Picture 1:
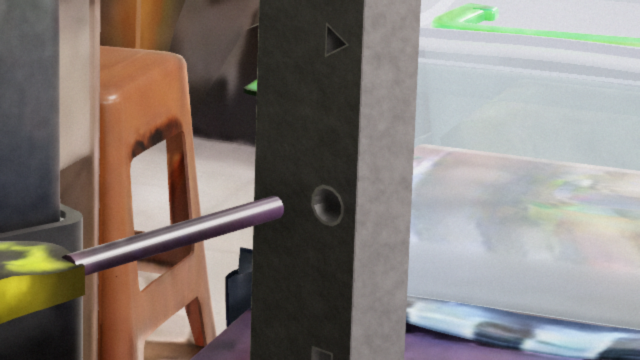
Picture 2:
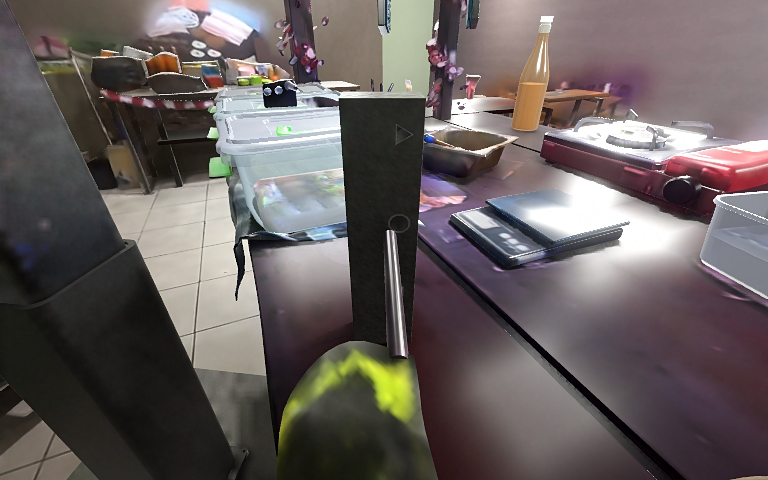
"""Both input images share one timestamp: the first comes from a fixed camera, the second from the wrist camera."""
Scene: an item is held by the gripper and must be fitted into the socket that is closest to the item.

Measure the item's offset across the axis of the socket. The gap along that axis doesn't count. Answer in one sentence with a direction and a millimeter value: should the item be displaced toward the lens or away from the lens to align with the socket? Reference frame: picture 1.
It should be displaced 5.9 mm toward the lens.

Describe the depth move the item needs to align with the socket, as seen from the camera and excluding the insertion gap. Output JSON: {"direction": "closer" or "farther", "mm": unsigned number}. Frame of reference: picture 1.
{"direction": "closer", "mm": 5.9}

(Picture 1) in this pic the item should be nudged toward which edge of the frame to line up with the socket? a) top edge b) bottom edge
b
